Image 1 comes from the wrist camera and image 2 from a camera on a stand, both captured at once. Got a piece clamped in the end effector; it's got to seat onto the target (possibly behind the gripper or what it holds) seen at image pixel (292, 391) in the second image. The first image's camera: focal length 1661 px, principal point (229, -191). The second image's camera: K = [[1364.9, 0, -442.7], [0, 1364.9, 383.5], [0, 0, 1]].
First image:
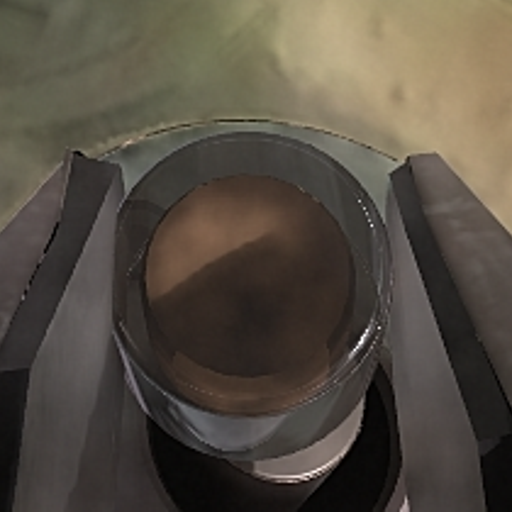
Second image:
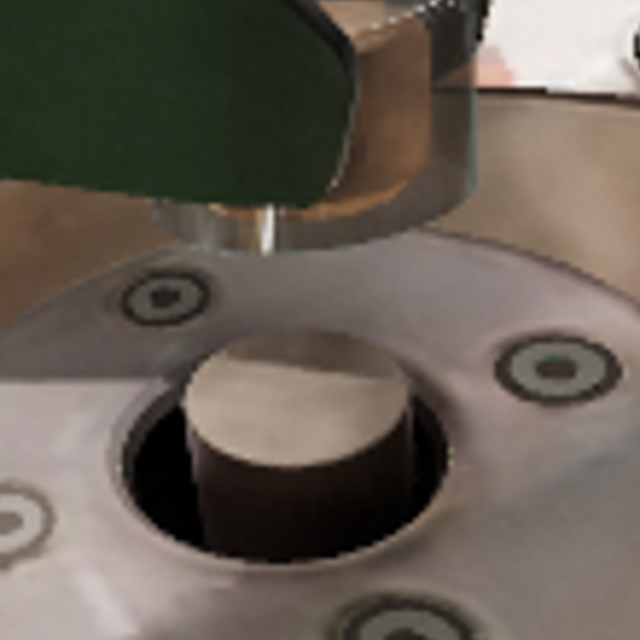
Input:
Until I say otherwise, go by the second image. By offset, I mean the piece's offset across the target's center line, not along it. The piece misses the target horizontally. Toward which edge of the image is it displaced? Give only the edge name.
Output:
right
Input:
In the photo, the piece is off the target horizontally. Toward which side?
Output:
The right side
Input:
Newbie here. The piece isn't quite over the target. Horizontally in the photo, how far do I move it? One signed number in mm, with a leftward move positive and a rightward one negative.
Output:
+3 mm
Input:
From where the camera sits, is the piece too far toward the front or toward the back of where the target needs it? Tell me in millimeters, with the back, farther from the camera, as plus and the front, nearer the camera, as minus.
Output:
+6 mm
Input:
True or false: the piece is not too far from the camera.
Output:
False
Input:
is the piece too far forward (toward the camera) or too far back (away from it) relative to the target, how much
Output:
too far back, 6 mm
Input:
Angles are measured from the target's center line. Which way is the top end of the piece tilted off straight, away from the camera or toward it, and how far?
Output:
Away from the camera, 14 degrees
